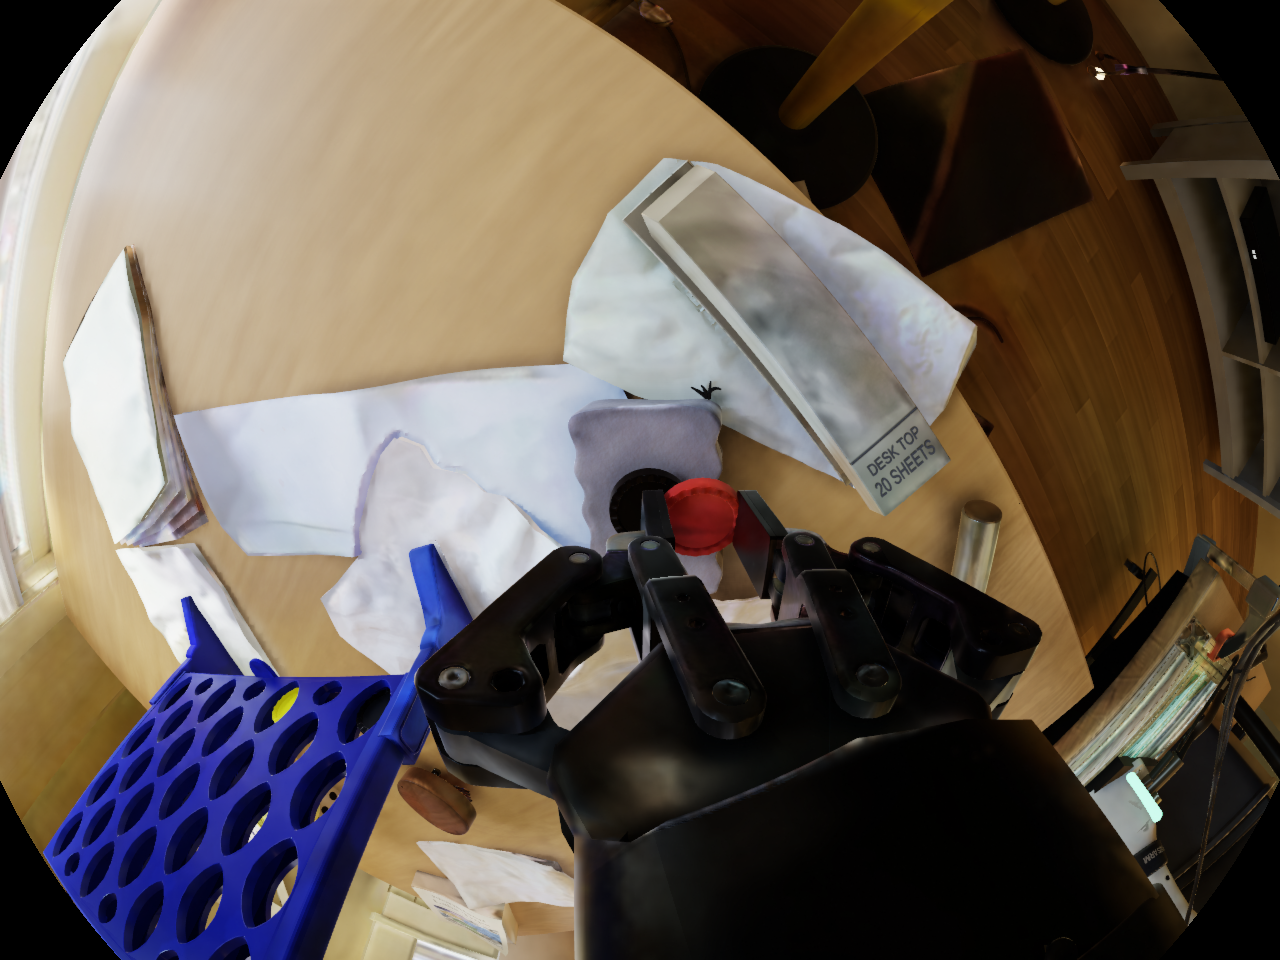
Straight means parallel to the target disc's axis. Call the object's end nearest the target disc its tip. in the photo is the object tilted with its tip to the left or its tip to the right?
left

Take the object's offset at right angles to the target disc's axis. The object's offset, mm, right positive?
17.6 mm

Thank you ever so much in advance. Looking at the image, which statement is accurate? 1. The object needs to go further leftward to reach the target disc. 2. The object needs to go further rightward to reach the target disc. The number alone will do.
1

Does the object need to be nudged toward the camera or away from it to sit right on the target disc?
Away from it

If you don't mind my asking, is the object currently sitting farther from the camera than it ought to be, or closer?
closer

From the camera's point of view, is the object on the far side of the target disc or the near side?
The near side

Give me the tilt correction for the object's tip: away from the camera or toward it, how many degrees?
Away from the camera, 11°
